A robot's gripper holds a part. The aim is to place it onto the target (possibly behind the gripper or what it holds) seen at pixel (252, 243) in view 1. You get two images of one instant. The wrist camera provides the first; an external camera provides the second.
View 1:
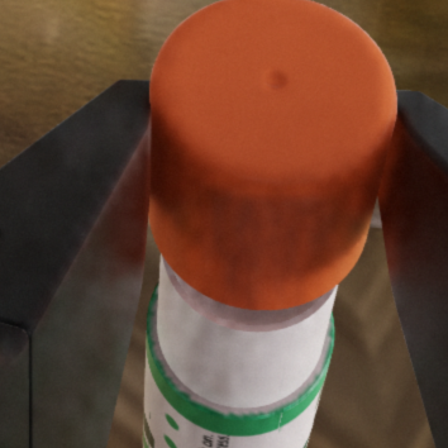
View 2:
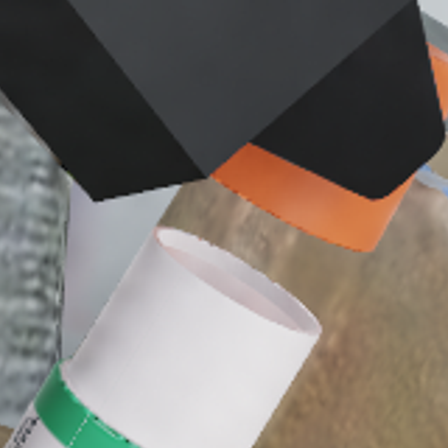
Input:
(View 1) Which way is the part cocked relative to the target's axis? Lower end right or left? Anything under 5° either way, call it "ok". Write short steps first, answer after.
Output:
Lower end at (258, 204)
20 mm back along its center line: (272, 97)
If it were straight, that would be at (275, 92)
The difference has a component of 2.4 px left
At about 9.63 px/mm, that's 2.4 / 9.63 = 0.2 mm
Its back end leans asin(0.2 / 20) = 1° that way, so its lower end points right
Answer: ok

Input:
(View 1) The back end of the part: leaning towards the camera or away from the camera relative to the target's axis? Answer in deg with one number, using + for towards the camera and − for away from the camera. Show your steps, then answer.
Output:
If it were straight, the part would be seen about 34° from end-on
It's seen about 32° from end-on
Its back end leans 34 - 32 = 2° towards the camera, so its lower end points away from the camera
Answer: 2

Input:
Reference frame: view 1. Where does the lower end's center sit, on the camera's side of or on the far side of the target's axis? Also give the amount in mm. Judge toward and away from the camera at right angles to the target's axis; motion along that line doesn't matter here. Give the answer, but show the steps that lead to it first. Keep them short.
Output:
View 1: lower end at (258, 204), target at (252, 243)
View 2: lower end at (274, 195), target at (237, 279)
Let g be the gap along the axis, d the offset away from view 1's camera, and s the offset to the right in view 1
s ≈ 0.0 mm
In view 1 it looks 4.4 mm out along the axis: 0.53 g + 0.85 d = 4.4
In view 2 it looks 10.4 mm out along the axis: 0.98 g + 0.09 d - 0.17 s = 10.4
Solving: g = 10.8 mm, d = -1.5 mm
Answer: 1.5 mm to the camera's side
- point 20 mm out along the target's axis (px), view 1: (267, 143)
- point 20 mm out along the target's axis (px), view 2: (327, 132)
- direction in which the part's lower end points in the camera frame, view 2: [-0.48, 0.87, 0.08]
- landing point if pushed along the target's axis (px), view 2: (226, 274)
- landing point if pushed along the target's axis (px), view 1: (251, 254)

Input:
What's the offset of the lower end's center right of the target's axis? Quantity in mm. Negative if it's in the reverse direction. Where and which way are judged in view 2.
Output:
-1.4

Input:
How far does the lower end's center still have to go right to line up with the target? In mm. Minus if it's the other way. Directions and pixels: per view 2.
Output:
1.4
